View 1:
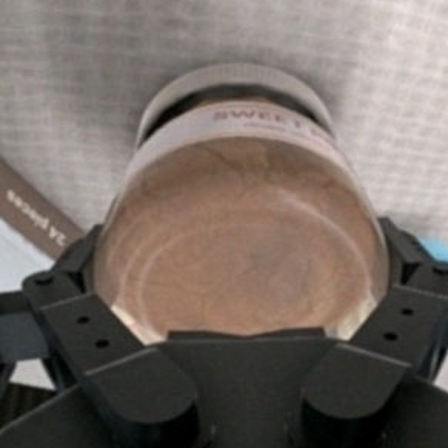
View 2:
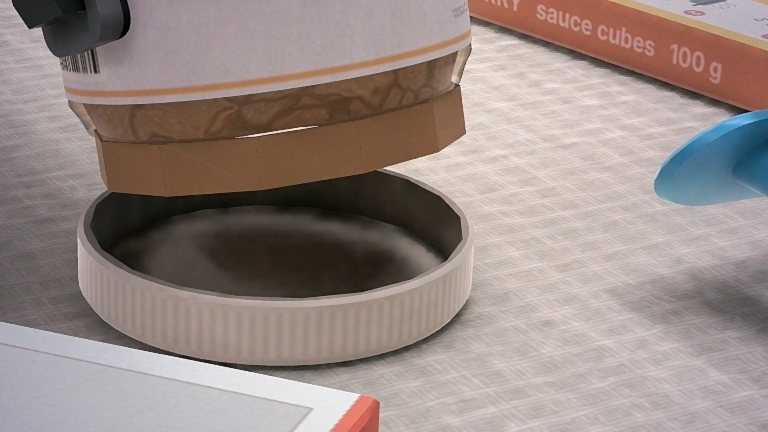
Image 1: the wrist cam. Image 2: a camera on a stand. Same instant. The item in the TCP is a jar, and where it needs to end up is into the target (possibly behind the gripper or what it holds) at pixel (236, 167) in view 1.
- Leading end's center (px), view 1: (239, 191)
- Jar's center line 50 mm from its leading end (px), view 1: (241, 277)
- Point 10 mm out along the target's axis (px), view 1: (236, 184)
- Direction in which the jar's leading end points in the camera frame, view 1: [0.00, -0.46, 0.89]
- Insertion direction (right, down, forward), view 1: [-0.01, -0.67, 0.74]
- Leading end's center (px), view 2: (282, 155)
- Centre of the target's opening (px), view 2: (277, 222)
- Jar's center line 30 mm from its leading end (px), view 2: (262, 11)
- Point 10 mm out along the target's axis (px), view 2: (278, 177)
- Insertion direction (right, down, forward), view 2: [-0.04, 0.93, 0.37]
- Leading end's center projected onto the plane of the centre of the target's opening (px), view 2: (280, 220)
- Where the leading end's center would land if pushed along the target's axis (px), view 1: (238, 166)
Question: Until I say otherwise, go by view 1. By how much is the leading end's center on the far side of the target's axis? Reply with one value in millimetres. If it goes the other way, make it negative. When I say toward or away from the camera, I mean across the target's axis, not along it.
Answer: 0
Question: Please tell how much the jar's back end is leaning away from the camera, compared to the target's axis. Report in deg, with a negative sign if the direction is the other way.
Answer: -15
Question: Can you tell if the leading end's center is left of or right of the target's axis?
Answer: Right
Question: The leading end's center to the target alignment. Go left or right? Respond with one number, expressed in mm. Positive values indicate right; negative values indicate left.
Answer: -1
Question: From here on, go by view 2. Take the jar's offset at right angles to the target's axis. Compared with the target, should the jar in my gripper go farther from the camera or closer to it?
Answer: It should go closer to the camera.
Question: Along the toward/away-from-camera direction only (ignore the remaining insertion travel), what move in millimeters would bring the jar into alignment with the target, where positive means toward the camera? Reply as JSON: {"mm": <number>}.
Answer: {"mm": 1}
